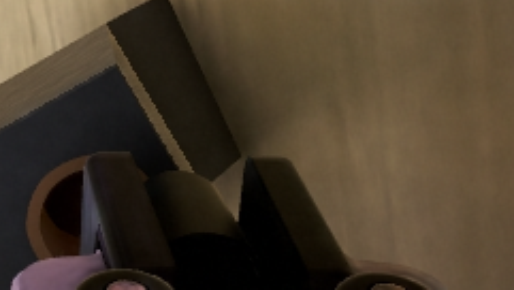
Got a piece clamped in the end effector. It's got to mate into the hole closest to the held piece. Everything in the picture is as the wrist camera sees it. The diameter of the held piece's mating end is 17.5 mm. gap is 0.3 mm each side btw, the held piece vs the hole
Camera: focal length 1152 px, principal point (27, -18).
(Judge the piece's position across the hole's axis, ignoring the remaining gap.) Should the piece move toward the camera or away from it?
away

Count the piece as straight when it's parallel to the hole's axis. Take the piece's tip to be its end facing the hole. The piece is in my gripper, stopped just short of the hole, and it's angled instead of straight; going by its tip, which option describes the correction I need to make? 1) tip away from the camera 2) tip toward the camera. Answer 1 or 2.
1

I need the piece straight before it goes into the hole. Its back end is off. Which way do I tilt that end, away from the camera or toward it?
Toward the camera.

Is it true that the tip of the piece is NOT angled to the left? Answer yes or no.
no

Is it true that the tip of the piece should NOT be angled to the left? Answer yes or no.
yes

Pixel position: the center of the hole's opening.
(96, 222)

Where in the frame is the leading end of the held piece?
(174, 215)

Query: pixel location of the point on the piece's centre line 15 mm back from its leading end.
(191, 265)

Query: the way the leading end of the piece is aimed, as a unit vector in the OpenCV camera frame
[-0.04, -0.28, 0.96]

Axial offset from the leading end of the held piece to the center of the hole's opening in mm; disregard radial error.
7.8 mm

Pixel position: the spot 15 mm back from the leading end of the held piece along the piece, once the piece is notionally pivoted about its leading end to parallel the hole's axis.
(185, 251)

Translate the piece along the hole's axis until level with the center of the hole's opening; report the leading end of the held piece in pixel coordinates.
(169, 198)
